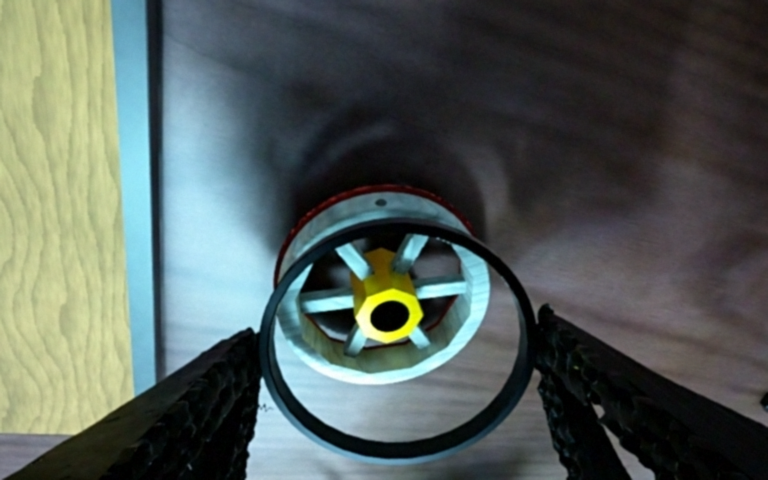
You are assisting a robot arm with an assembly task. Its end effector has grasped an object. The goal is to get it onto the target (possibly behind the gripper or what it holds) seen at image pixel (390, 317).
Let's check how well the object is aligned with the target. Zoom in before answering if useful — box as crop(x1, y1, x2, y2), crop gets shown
crop(230, 80, 610, 460)
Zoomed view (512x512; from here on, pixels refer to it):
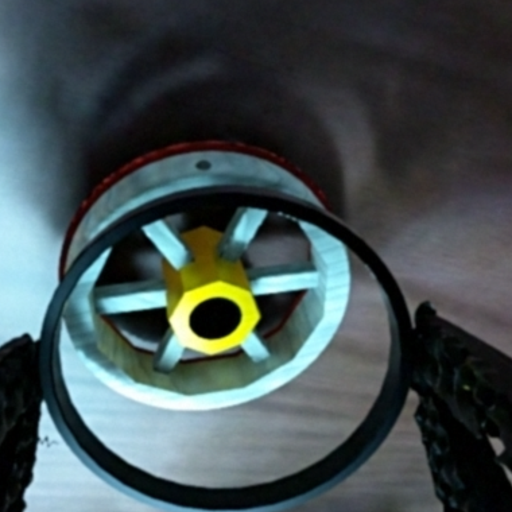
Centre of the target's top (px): [215, 319]
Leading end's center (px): [225, 356]
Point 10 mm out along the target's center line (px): [223, 351]
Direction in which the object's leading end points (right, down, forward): [-0.02, -0.30, 0.95]
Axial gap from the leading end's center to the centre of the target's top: 9.2 mm
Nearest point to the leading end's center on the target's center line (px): [223, 348]
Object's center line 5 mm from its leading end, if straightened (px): [230, 374]
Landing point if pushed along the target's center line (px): [218, 327]
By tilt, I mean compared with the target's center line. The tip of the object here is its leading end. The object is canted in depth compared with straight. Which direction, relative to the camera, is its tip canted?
Away from the camera
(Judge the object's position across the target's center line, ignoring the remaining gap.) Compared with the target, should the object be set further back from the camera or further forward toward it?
Further forward
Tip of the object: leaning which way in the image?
Right
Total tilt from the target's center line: 12°
